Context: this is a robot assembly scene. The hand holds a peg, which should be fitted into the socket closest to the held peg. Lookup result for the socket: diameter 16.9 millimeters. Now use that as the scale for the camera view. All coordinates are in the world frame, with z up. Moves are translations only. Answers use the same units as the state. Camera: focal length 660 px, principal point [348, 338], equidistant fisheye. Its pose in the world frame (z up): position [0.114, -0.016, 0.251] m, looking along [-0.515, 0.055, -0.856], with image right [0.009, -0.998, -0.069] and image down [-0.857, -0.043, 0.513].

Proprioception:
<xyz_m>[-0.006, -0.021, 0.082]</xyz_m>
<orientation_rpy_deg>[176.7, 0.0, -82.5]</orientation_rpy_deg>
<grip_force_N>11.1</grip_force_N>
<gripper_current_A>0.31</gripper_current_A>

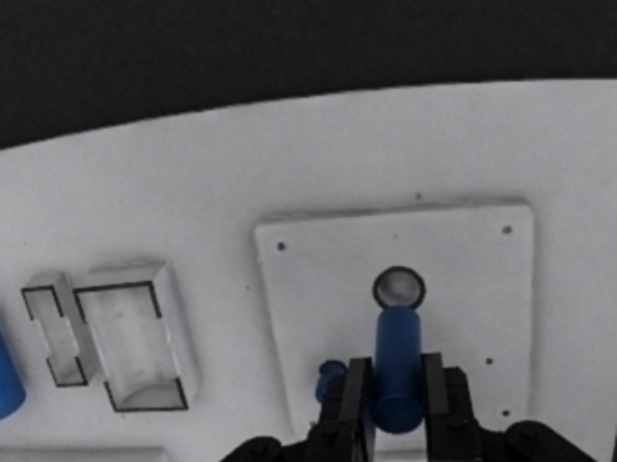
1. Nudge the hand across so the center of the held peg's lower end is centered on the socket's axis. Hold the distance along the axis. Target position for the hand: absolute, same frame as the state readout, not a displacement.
[-0.011, -0.021, 0.082]
